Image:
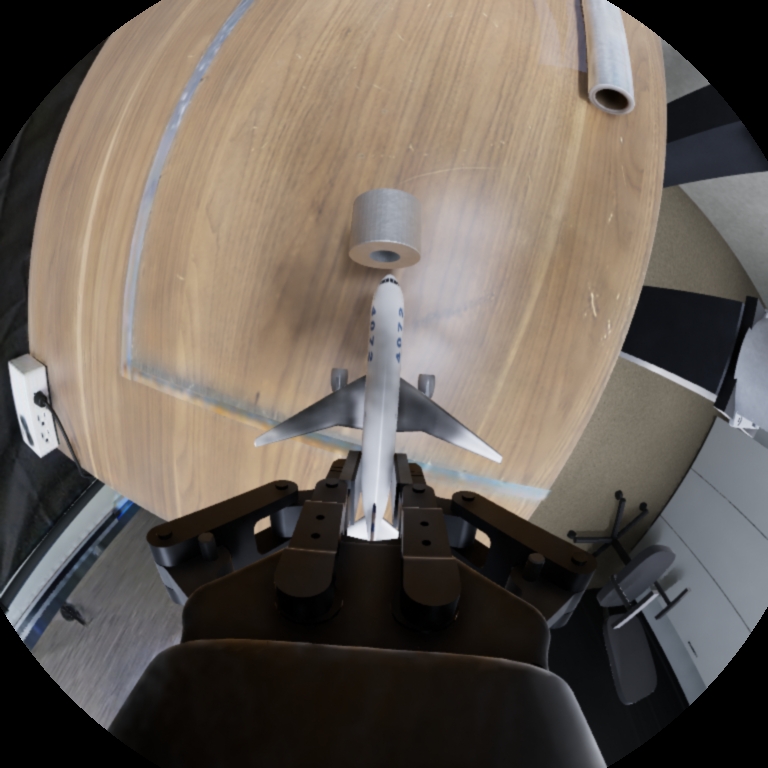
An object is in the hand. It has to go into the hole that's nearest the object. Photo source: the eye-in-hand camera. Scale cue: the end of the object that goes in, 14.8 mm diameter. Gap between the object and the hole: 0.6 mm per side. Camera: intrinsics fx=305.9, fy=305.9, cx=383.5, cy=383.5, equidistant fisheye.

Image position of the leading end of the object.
(390, 274)

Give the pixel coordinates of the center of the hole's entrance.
(384, 256)

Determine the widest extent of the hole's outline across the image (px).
31 px

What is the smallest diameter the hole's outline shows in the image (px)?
12 px

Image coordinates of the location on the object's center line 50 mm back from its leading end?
(383, 372)

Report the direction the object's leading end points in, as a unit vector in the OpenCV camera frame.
[0.07, -1.00, -0.01]

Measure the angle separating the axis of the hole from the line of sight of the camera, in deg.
67°

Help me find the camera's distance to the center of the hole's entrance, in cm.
16.2 cm

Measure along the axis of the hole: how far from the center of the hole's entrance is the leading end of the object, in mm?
10.0 mm

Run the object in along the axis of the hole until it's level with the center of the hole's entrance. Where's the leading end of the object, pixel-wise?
(391, 256)

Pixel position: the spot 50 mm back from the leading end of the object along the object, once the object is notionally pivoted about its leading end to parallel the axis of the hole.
(384, 372)
